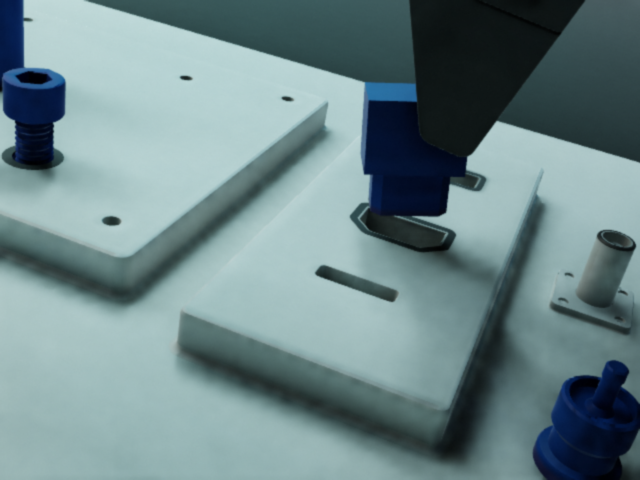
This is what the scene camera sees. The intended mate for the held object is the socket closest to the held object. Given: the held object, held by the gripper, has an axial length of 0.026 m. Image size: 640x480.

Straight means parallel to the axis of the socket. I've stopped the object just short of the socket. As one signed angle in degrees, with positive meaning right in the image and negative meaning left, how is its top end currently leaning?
-8.0°
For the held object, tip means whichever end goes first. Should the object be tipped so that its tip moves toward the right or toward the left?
Its tip should move toward the left.
